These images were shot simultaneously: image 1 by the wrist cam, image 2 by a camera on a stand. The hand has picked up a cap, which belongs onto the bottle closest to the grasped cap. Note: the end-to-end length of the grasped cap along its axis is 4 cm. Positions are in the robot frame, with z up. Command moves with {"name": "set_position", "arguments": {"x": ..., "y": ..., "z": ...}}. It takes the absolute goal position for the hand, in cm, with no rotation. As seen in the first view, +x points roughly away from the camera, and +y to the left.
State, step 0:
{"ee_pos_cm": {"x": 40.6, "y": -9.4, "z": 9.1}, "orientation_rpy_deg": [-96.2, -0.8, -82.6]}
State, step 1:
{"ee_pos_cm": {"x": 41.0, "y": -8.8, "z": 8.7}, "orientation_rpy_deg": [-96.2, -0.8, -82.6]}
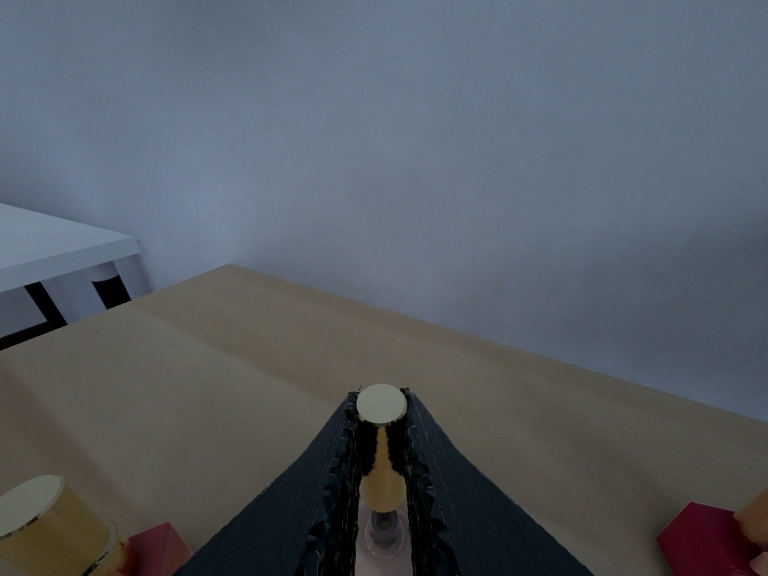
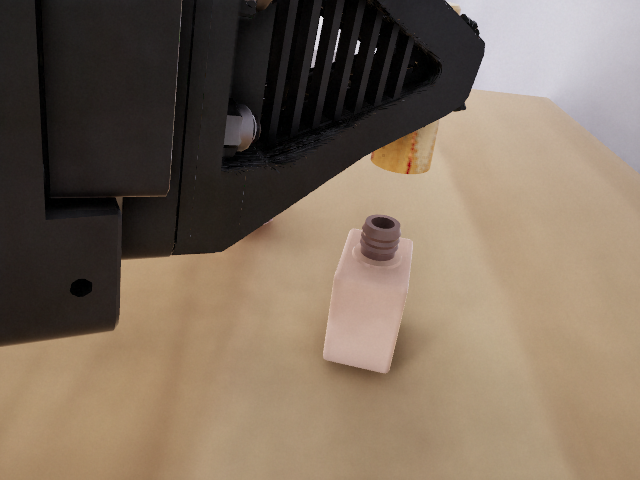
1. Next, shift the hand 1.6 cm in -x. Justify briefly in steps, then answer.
Now at {"x": 41.0, "y": -8.8, "z": 8.7}
Move by {"x": -1.6, "y": 0.0, "z": 0.0}
x: 41.0 - 1.6 = 39.4
y: -8.8 + 0.0 = -8.8
z: 8.7 + 0.0 = 8.7
Final answer: {"name": "set_position", "arguments": {"x": 39.4, "y": -8.8, "z": 8.7}}
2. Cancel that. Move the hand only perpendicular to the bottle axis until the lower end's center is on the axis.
{"name": "set_position", "arguments": {"x": 40.8, "y": -8.8, "z": 8.7}}
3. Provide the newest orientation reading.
[-96.2, -0.8, -82.6]
